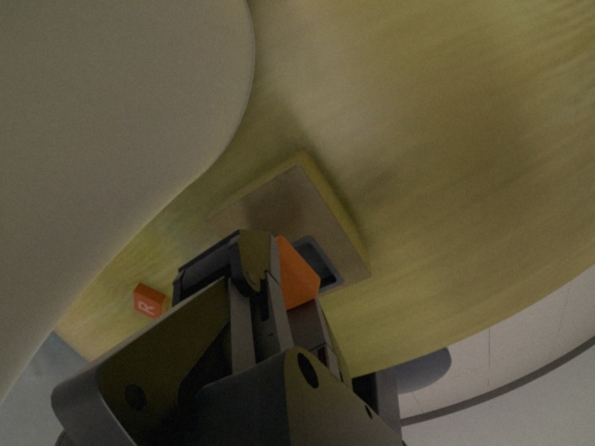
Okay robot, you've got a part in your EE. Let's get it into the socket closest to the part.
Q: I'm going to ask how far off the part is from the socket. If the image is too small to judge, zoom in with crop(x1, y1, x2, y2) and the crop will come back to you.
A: crop(200, 120, 390, 310)
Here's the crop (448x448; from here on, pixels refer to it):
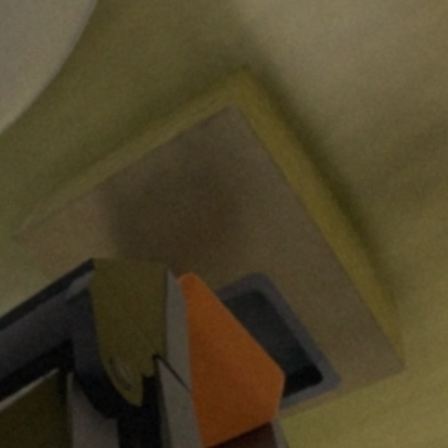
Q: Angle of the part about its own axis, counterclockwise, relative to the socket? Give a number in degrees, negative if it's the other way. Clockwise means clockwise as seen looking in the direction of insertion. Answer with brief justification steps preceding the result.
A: Across its leading end, its midline runs from (138, 301) to (232, 400)
Matched to the socket, that would run from (145, 297) to (226, 403)
So it's rolled about 7° counterclockwise
Answer: 7
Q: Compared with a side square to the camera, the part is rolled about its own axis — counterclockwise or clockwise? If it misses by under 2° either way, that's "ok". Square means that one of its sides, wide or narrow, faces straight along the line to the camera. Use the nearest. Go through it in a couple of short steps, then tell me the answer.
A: Across its leading end, its midline runs from (138, 301) to (232, 400)
Square to the camera, that would run from (120, 325) to (254, 380)
So it's rolled about 31° clockwise
Answer: clockwise
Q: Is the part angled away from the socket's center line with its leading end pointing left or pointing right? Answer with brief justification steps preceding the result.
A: Leading end at (187, 353)
10 mm back along its center line: (174, 383)
If it were straight, that would be at (179, 384)
The difference has a component of 4.9 px left
At about 5.01 px/mm, that's 4.9 / 5.01 = 1.0 mm
Its rear end leans asin(1.0 / 10) = 6° that way, so its leading end points right
Answer: right
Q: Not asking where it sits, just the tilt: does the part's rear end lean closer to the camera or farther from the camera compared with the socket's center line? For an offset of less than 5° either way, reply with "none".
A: none
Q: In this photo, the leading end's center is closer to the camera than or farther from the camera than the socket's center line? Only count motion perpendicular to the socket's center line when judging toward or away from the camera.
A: closer
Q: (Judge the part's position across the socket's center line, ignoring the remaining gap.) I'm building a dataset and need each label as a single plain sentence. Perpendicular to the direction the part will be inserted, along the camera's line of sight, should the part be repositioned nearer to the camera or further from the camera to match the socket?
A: It should be repositioned further from the camera.
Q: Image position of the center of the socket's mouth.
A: (236, 360)
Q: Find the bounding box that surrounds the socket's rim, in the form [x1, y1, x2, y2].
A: [143, 285, 326, 423]
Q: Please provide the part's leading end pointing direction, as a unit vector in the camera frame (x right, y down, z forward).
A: [0.20, -0.47, 0.86]
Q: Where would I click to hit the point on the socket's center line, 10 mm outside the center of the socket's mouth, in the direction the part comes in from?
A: (231, 387)
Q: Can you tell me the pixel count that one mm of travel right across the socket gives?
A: 4.0
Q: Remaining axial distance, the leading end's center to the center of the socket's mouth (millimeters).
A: 20.2 mm
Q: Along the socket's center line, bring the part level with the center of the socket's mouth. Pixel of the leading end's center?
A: (200, 298)
